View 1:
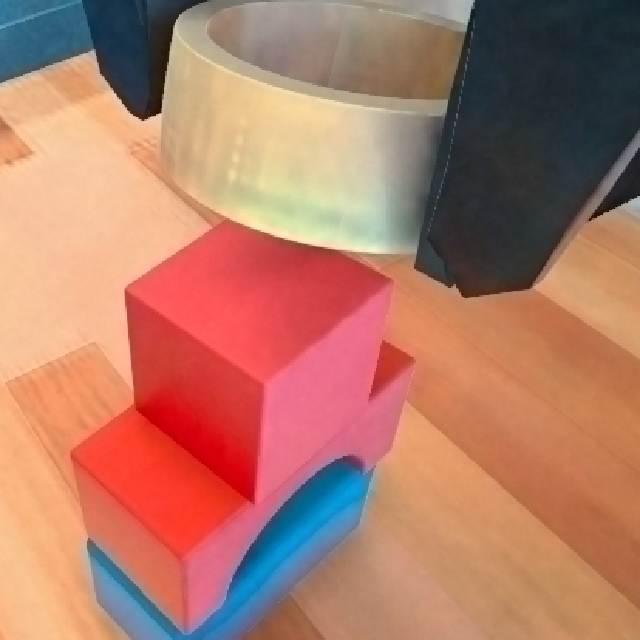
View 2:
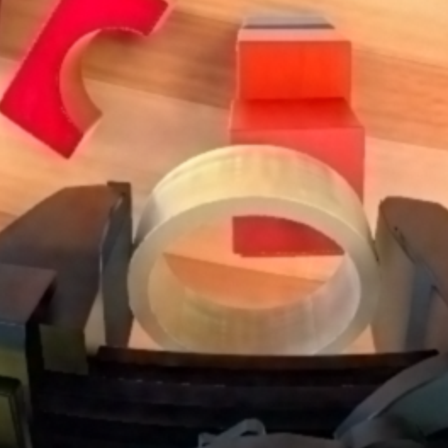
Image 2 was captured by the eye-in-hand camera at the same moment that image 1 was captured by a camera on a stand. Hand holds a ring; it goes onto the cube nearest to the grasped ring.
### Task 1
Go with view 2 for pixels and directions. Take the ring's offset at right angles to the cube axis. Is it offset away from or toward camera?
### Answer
Toward

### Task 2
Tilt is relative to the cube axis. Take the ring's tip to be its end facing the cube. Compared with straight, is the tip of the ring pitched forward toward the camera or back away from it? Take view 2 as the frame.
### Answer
The tip is pitched forward toward the camera.

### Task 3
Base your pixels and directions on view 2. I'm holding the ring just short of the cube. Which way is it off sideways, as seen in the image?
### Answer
Left.

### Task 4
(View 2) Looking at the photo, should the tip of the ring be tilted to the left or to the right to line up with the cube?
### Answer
To the left.

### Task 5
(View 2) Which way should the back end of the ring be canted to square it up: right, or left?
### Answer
It should be canted right.
